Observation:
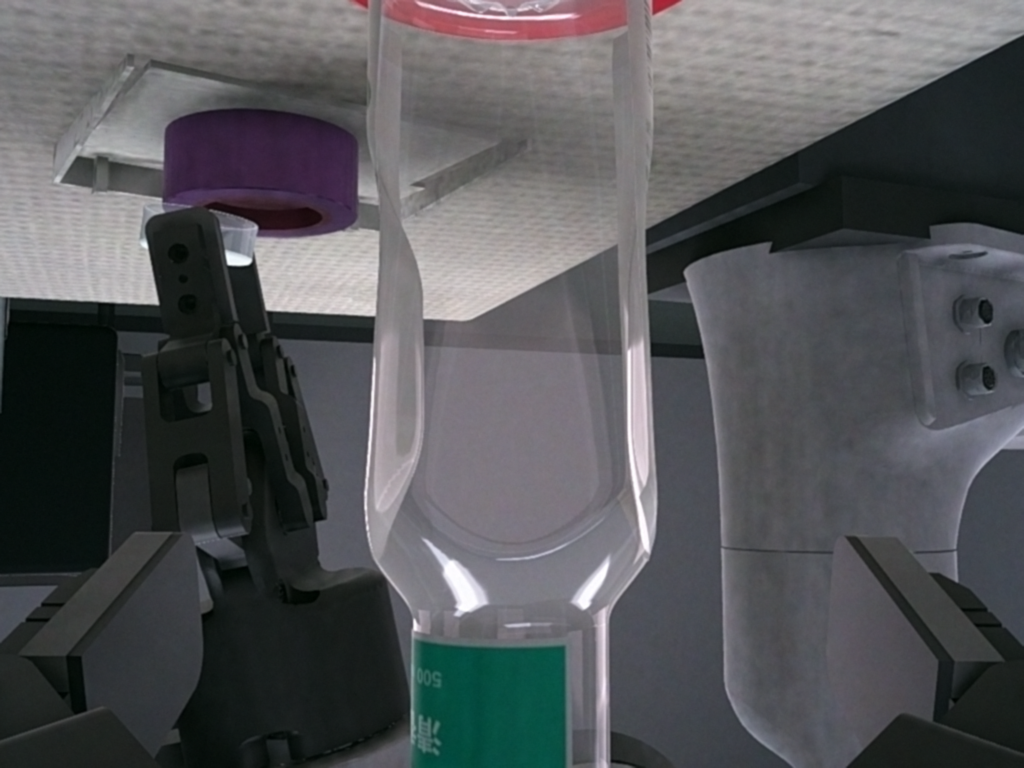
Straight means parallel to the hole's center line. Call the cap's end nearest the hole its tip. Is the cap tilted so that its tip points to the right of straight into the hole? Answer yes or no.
yes

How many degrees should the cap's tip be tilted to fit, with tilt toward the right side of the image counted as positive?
-7°

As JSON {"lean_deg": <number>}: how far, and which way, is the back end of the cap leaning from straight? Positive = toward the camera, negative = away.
{"lean_deg": -6}

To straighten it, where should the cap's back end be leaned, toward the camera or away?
It should be leaned toward the camera.

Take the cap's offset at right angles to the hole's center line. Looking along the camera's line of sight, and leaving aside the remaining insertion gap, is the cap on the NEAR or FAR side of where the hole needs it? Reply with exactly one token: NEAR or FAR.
NEAR

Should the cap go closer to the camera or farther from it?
Farther

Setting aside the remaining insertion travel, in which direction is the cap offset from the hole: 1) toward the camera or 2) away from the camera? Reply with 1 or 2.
1

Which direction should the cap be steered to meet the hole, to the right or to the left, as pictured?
It should be steered to the right.
